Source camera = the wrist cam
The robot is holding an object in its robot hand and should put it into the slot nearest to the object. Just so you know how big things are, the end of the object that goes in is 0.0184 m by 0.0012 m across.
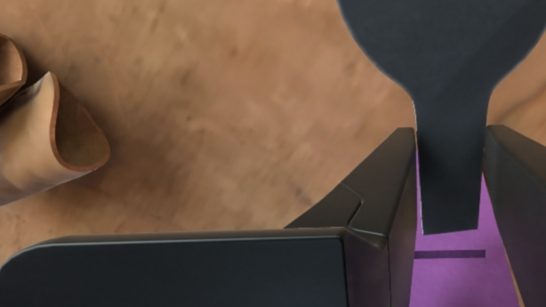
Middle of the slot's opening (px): (448, 254)
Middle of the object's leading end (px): (450, 231)
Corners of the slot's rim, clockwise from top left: (410, 250), (485, 249), (487, 257), (410, 258)
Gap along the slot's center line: 12.3 mm
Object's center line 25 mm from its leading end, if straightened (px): (450, 140)
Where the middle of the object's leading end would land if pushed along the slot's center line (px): (449, 271)
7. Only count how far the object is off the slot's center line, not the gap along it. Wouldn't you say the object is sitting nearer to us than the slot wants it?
Yes
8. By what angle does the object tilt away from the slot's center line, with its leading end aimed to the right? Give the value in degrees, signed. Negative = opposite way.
0
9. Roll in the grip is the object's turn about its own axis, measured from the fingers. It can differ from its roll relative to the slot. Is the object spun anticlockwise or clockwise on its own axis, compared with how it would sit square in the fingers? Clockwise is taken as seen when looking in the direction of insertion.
Anticlockwise
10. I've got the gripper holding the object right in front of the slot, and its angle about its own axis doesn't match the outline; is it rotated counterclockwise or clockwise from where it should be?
It's rotated 8° counterclockwise from where it should be.
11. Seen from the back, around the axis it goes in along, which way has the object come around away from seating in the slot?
Counterclockwise
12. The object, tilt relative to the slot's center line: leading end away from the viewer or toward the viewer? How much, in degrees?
0°
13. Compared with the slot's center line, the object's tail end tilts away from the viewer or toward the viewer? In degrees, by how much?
0°
